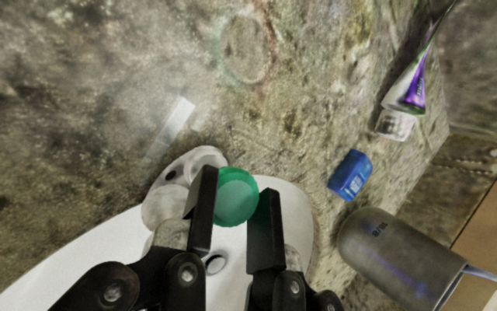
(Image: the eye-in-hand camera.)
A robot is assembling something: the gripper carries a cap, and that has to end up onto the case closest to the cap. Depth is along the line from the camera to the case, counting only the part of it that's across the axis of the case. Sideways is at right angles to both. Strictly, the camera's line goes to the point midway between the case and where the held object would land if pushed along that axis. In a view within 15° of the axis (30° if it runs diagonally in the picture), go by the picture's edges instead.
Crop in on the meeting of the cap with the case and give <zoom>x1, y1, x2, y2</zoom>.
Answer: <zoom>150, 120, 270, 240</zoom>
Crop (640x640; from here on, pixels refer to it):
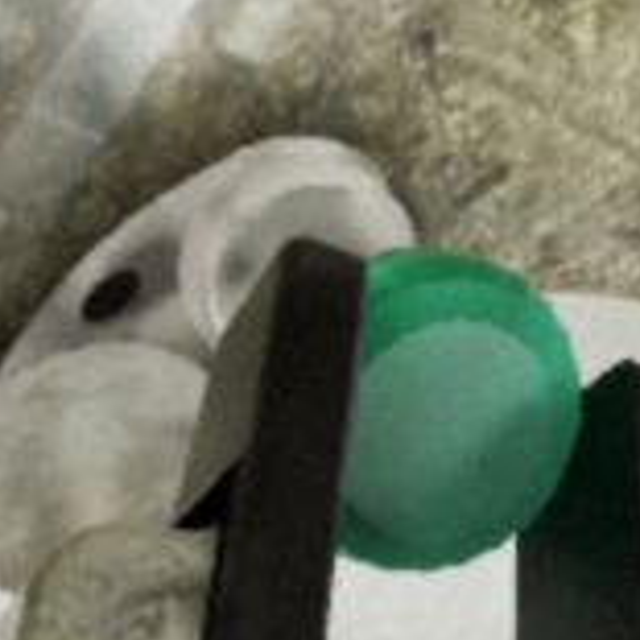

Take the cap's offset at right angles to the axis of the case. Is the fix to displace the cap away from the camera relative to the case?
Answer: No

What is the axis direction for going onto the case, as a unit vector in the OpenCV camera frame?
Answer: [-0.51, -0.35, 0.79]

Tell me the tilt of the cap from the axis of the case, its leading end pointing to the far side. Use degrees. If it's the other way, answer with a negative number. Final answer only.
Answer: 14.0

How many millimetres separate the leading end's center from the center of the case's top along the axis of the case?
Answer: 23.8 mm

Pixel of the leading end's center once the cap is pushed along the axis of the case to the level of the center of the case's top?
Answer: (327, 297)

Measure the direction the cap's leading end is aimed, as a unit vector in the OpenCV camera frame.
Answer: [-0.40, -0.16, 0.90]

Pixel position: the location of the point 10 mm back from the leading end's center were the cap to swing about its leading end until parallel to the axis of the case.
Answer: (461, 448)

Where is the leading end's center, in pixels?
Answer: (414, 396)

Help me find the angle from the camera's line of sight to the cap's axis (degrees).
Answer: 26.8°
